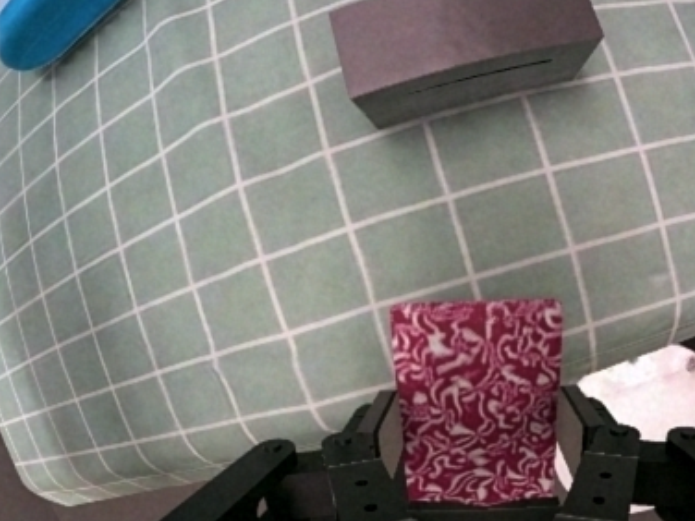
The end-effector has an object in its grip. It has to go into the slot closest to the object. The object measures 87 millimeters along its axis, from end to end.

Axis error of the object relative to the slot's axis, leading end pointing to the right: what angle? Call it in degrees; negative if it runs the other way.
14.3

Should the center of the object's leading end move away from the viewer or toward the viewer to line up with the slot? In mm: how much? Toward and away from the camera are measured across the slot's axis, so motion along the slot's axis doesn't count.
28.4 mm away

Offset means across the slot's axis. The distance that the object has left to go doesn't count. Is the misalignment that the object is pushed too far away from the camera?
No

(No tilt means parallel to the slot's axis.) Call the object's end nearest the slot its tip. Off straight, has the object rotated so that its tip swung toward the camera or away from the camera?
Toward the camera

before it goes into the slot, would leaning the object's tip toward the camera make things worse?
yes

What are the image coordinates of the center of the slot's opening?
(480, 75)

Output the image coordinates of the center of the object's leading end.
(476, 300)

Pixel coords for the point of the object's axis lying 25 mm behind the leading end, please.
(478, 373)

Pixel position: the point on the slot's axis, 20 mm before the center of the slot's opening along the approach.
(495, 121)

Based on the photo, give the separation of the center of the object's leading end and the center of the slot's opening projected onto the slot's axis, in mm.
80.4

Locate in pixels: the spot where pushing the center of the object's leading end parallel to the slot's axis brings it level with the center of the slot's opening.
(409, 67)
